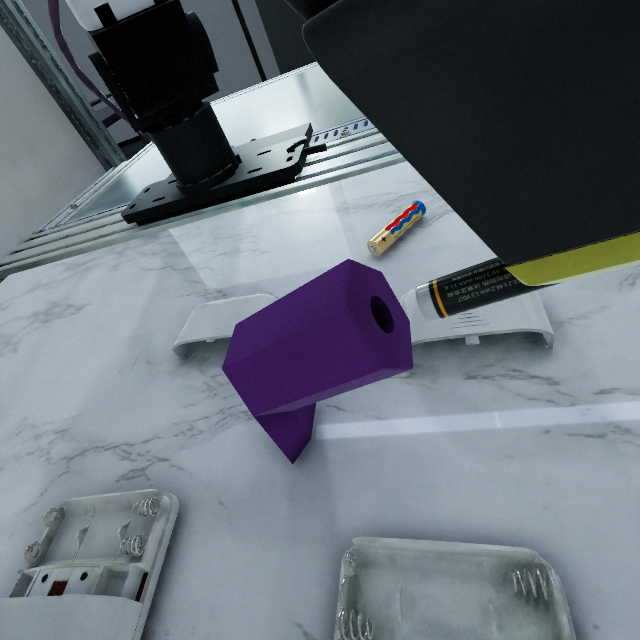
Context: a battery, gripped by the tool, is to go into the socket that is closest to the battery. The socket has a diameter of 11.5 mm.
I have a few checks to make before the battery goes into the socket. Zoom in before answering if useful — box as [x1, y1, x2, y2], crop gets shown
[300, 150, 540, 390]
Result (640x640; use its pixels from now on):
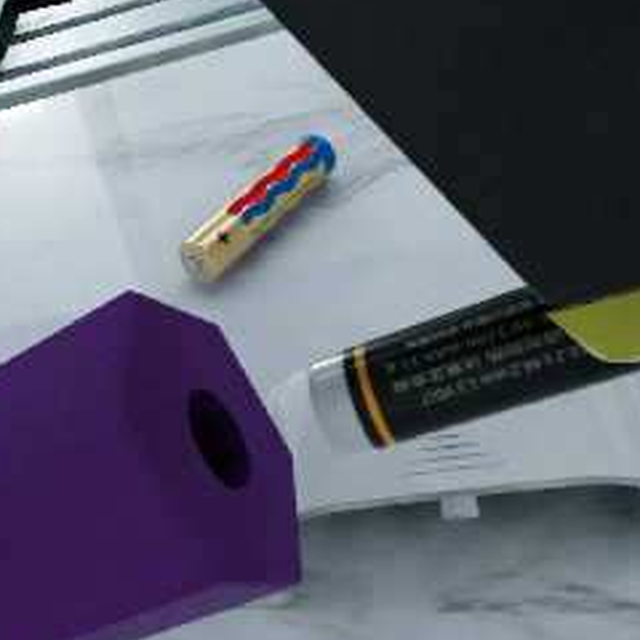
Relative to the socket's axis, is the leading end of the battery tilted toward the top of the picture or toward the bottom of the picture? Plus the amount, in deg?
up, 6 degrees
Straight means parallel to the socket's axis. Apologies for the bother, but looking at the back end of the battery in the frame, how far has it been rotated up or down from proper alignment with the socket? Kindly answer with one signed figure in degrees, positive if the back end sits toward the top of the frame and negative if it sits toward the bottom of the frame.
-6°
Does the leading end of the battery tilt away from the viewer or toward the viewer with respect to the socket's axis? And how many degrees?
toward, 5 degrees
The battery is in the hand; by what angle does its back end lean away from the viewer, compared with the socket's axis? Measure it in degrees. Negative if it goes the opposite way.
+5
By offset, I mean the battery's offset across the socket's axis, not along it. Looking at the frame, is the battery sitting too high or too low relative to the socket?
Too low
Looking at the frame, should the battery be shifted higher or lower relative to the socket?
Higher
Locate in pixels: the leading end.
[323, 412]
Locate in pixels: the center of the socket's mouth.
[219, 438]
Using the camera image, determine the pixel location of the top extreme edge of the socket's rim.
[196, 388]
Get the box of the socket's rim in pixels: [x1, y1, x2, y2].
[187, 387, 250, 490]
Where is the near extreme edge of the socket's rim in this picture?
[197, 448]
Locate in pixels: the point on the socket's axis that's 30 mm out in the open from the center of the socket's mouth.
[511, 306]
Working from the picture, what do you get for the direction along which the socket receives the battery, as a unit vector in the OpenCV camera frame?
[-0.75, 0.38, 0.54]
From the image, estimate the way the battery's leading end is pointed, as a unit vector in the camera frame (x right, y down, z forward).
[-0.83, 0.29, 0.47]
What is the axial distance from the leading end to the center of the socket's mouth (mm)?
10.8 mm
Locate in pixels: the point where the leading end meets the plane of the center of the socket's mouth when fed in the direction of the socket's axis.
[229, 454]
